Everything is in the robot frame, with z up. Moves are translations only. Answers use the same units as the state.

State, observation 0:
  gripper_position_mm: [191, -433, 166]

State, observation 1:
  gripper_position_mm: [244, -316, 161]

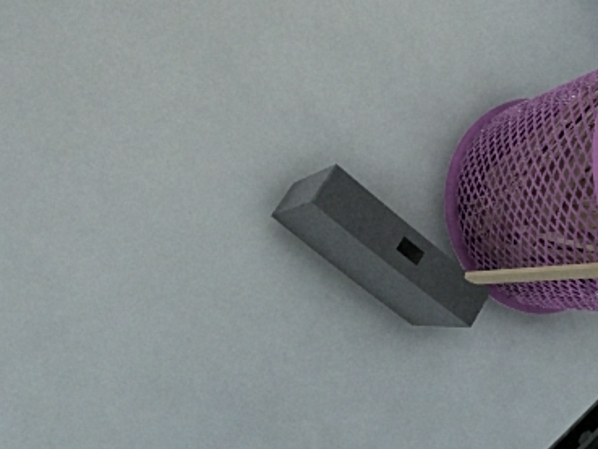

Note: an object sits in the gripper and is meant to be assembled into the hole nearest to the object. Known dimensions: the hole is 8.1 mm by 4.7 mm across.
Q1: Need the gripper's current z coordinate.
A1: 161

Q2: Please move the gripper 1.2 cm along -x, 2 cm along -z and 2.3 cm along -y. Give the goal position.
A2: [232, -339, 141]

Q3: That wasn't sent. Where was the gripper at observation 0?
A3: [191, -433, 166]
